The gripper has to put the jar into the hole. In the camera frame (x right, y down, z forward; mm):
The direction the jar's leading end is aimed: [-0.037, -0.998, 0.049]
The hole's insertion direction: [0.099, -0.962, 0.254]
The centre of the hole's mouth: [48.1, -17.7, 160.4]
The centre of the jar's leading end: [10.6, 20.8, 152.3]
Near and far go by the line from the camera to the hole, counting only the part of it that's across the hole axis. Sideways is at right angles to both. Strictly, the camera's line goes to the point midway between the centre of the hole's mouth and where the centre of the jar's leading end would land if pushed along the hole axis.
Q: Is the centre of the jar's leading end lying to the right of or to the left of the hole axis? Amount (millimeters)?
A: 33.3 mm left
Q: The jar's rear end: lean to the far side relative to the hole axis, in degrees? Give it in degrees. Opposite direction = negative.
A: 13
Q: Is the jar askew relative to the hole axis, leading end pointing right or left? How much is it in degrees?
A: 6° left
